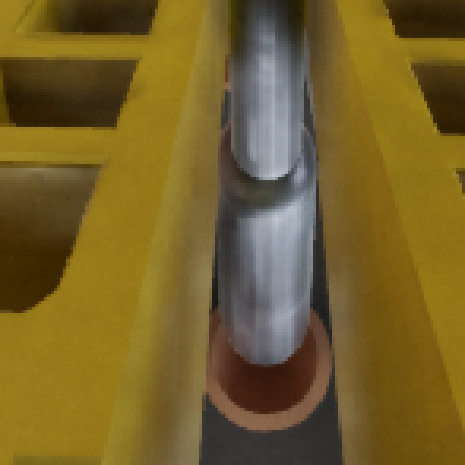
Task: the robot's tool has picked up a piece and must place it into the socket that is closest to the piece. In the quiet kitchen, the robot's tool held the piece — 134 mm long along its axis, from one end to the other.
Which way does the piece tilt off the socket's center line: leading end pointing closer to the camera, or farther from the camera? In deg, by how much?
13° farther
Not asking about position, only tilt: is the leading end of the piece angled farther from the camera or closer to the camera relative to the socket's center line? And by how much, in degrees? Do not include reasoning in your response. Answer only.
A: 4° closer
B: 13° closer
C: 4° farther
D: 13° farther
D
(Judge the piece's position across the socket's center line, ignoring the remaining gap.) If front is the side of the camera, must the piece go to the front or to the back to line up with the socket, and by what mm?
To the front, 4.1 mm.
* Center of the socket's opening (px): (265, 352)
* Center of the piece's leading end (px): (264, 310)
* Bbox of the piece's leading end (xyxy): [220, 258, 309, 369]
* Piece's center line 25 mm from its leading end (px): (262, 211)
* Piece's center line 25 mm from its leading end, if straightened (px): (264, 172)
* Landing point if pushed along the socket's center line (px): (264, 322)
